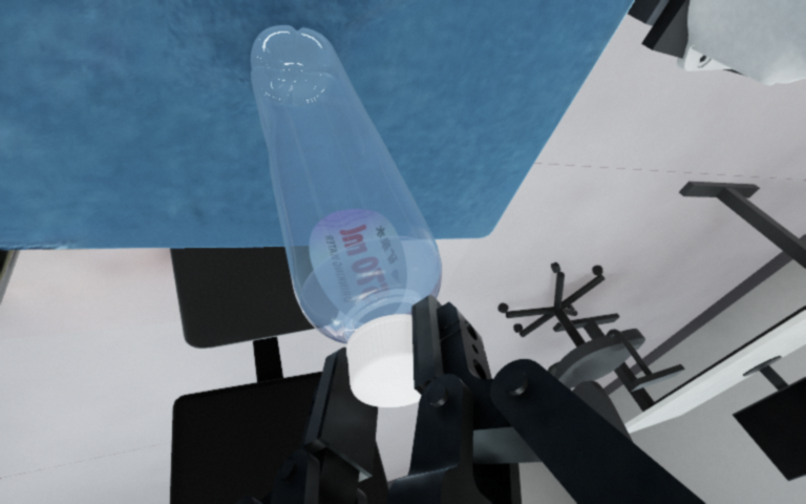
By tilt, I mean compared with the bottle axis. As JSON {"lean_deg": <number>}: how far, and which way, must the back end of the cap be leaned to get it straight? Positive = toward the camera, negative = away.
{"lean_deg": -10}

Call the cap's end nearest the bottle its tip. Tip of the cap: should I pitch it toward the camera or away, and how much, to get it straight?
Toward, 10°

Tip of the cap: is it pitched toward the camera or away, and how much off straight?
Away, 10°

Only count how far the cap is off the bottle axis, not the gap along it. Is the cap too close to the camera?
Yes.

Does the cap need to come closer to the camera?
No.

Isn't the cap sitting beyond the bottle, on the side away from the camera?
No

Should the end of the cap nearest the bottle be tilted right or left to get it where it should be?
left

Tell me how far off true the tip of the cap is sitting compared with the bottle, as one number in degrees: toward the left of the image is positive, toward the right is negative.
-8°

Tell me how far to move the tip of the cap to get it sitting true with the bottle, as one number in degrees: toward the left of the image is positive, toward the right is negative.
8°
